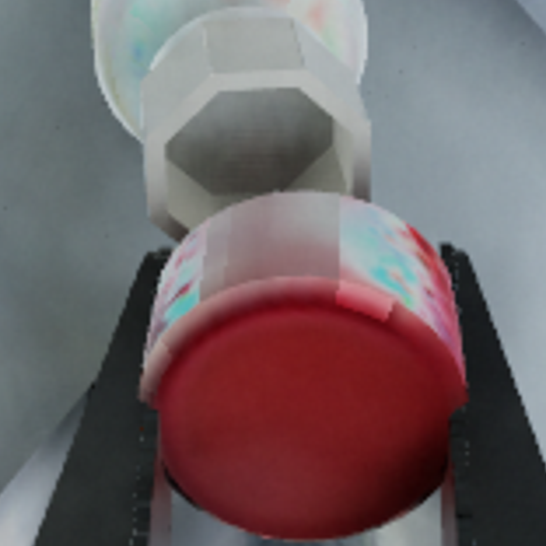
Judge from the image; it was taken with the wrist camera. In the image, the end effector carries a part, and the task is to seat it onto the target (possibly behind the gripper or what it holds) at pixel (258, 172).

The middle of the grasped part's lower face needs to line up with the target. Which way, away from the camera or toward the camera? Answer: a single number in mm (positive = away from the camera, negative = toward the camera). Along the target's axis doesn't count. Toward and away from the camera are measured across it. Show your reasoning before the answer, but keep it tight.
Leading end at [306, 318], target at [258, 172]
Gap along the axis ≈ 4.6 mm
Pushed straight on, it lands at [298, 287]
Its miss has a component of 120.7 px away from the camera
Scale that way ≈ 11.5 px/mm
Offset = 120.7 / 11.5 = 10.5 mm
Answer: -10.5
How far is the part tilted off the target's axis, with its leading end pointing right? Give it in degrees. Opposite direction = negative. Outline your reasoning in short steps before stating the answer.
Leading end at [306, 318]
10 mm back along its center line: [303, 399]
If it were straight, that would be at [323, 394]
The difference has a component of 21.0 px left
At about 14.3 px/mm, that's 21.0 / 14.3 = 1.5 mm
Its back end leans asin(1.5 / 10) = 9° that way, so its leading end points right
Answer: 9
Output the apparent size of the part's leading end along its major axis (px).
305 px
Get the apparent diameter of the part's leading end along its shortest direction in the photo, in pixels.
253 px
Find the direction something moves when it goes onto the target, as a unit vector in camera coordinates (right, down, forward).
[-0.09, -0.45, 0.89]
